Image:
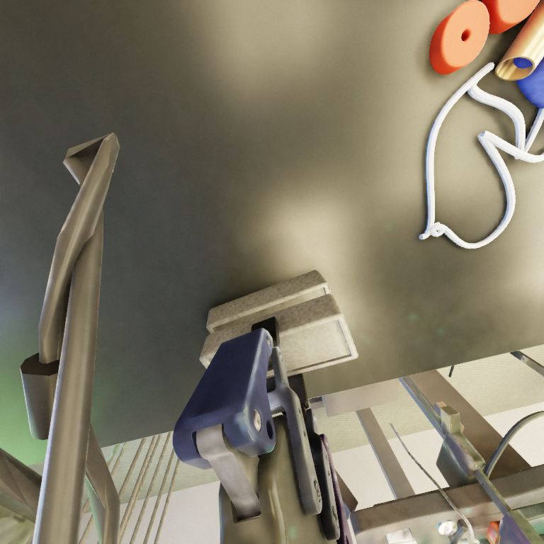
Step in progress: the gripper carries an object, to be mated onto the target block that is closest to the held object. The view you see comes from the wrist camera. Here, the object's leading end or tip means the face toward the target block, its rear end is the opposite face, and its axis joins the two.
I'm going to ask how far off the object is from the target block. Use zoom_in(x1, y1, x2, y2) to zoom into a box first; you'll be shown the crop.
zoom_in(180, 240, 410, 470)
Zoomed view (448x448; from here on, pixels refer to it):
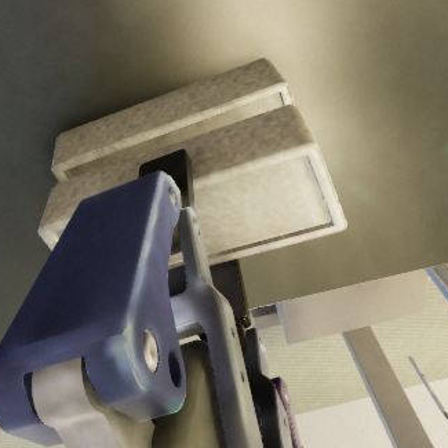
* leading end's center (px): (185, 180)
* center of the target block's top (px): (183, 161)
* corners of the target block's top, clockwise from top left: (48, 167), (289, 79), (309, 155), (90, 232)
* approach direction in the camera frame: [-0.10, -0.41, 0.91]
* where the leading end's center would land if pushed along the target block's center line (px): (183, 165)
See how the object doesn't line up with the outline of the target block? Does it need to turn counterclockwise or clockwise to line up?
clockwise
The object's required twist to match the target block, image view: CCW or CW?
CW
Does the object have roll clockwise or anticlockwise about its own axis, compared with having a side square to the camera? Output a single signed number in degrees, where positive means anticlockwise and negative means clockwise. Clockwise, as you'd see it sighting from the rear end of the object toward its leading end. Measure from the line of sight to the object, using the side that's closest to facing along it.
+26
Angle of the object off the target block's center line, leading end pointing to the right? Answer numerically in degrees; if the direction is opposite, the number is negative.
+8
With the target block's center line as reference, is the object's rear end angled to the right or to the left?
left
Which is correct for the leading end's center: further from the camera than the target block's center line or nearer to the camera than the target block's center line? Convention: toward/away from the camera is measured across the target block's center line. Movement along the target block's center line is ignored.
further
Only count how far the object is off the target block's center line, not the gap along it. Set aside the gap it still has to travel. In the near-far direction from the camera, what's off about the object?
It's too far from the camera.
